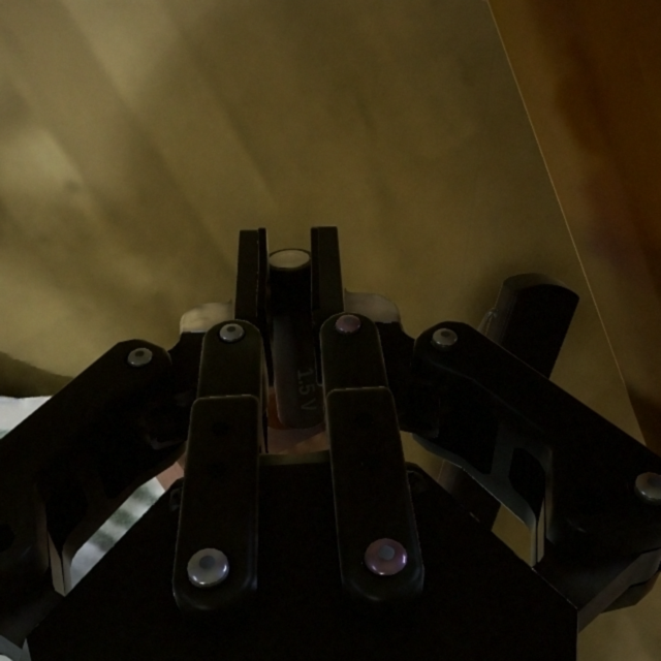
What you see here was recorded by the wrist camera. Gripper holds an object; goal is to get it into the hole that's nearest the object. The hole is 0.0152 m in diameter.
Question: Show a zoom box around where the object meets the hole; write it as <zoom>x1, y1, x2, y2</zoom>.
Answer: <zoom>150, 190, 440, 480</zoom>
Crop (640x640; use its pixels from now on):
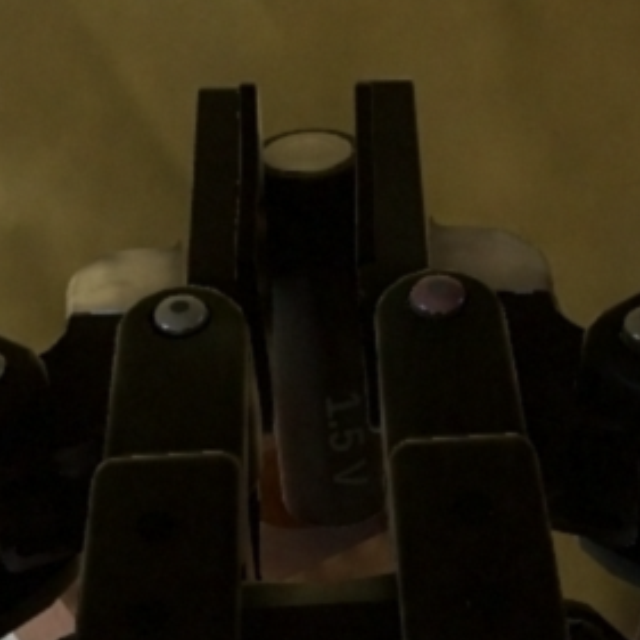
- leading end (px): (338, 504)
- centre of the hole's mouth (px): (295, 486)
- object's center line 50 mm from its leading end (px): (307, 155)
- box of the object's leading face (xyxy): [286, 473, 391, 537]
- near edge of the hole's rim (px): (293, 529)
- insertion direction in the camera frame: [-0.05, 0.77, 0.64]
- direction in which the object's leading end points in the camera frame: [0.05, 0.86, 0.51]
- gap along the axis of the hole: 1 mm
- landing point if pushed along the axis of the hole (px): (338, 508)

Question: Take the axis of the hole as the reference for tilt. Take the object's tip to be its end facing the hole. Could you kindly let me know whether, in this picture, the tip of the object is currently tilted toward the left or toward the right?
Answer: The tip is tilted toward the right.

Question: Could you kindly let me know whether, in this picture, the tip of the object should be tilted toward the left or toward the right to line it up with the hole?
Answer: The tip should be tilted toward the left.

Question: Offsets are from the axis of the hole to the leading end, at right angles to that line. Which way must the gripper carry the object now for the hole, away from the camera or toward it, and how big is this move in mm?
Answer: Away from the camera, 4 mm.

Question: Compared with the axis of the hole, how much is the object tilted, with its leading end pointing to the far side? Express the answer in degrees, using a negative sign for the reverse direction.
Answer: -9

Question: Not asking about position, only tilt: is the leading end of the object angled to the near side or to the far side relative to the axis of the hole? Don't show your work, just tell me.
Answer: near side

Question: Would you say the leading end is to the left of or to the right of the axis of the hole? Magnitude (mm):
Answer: right, 6 mm

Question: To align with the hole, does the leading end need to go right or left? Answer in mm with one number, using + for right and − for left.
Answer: -6
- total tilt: 10°
